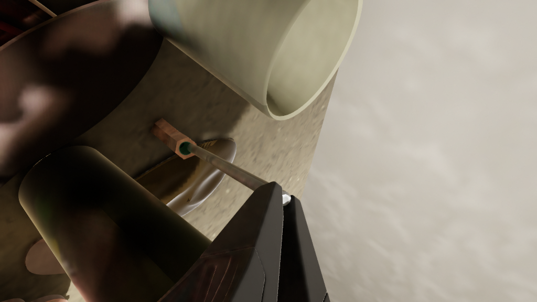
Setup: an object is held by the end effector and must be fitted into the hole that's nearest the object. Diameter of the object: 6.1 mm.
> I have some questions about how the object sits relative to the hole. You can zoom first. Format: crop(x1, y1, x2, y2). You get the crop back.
crop(150, 80, 250, 180)
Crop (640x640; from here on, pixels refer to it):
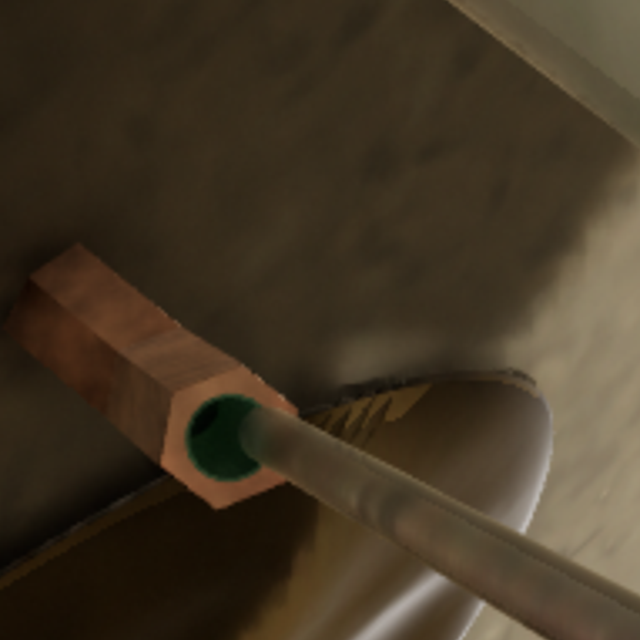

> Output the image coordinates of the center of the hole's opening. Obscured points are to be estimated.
[230, 437]

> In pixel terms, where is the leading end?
[264, 432]

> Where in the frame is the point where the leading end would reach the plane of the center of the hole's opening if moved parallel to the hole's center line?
[263, 432]

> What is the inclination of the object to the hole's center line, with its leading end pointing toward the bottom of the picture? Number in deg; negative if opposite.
1

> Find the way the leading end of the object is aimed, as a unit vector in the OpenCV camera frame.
[-0.44, -0.15, 0.89]
